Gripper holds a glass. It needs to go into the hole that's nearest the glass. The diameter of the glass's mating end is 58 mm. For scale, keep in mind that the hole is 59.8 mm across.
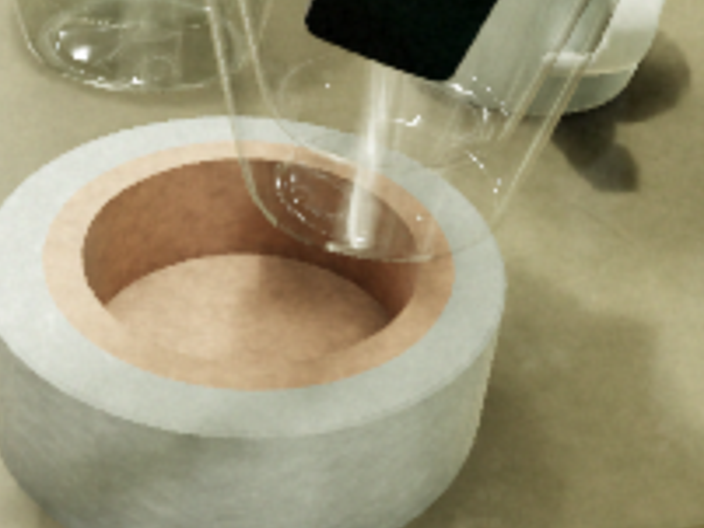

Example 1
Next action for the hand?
Move the glass 20 mm left. Then guide it straight in.
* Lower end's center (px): [379, 186]
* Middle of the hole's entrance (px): [257, 250]
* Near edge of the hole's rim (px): [238, 362]
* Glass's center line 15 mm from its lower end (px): [388, 116]
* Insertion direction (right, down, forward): [-0.20, 0.81, 0.55]
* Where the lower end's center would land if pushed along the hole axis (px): [369, 259]
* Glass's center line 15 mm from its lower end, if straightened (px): [388, 116]
